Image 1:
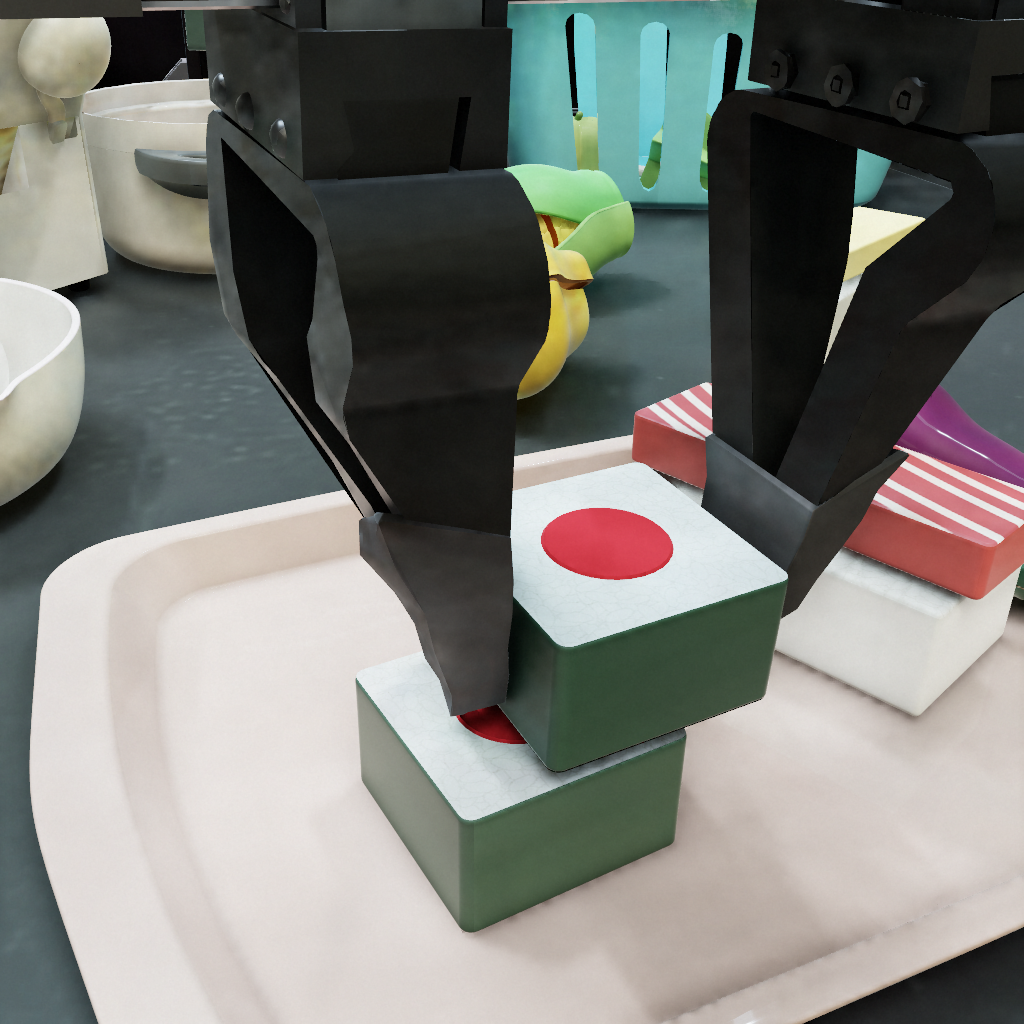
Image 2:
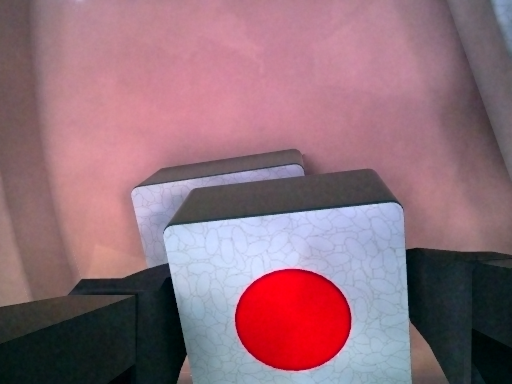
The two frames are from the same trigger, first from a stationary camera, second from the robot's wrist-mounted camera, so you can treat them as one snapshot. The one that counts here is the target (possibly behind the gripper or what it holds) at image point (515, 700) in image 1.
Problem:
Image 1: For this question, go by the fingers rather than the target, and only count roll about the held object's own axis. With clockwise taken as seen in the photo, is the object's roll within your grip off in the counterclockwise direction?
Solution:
Yes

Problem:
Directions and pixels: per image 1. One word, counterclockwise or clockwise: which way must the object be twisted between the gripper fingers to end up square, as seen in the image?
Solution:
clockwise

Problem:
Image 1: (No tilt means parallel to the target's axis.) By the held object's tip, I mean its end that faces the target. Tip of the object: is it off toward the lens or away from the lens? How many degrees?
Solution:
Away from the lens, 2°

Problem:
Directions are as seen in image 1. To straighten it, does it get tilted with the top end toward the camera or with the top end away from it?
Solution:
Top away

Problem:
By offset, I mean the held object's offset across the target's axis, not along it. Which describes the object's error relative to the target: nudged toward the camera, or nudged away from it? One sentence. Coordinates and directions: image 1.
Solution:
It's nudged away from the camera.

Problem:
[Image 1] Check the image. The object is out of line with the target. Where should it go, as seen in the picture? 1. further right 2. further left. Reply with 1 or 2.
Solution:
2

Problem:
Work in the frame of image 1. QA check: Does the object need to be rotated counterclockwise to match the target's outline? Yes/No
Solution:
Yes
